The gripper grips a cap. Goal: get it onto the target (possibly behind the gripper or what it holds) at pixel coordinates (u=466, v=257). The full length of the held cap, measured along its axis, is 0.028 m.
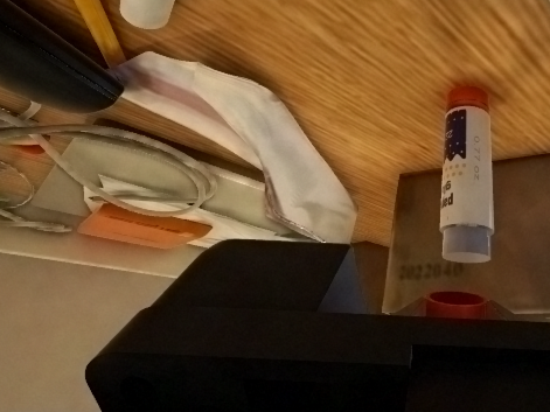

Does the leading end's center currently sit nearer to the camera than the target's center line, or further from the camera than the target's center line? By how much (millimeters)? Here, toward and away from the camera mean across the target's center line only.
Hard to tell from this view: probably between 4.0 mm nearer and 6.0 mm further. A closer look or another angle would help.
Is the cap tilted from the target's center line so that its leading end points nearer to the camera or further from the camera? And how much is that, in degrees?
18.1° nearer
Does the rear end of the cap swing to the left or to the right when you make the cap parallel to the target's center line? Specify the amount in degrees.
1.4° right
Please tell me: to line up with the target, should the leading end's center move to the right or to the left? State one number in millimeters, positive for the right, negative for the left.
3.6
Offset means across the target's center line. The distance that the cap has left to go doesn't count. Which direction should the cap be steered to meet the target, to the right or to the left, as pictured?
It should be steered to the right.
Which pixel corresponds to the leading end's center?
(456, 297)
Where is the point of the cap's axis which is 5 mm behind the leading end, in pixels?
(456, 310)
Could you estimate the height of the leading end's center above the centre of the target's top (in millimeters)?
16.0
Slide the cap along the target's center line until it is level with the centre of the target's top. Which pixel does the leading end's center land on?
(458, 257)
